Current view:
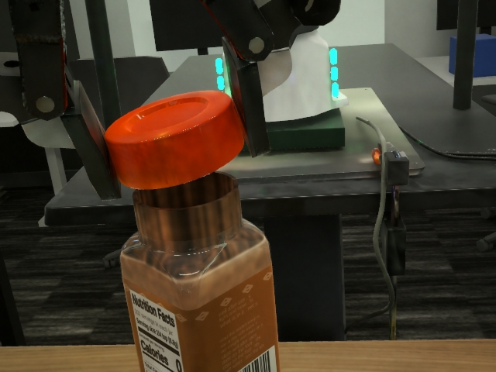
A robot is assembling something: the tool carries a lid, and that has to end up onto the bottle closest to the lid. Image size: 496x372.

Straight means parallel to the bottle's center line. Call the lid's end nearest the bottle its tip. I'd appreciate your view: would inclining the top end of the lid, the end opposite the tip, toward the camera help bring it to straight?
No
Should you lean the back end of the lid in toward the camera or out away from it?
away
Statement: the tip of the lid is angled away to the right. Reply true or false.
true
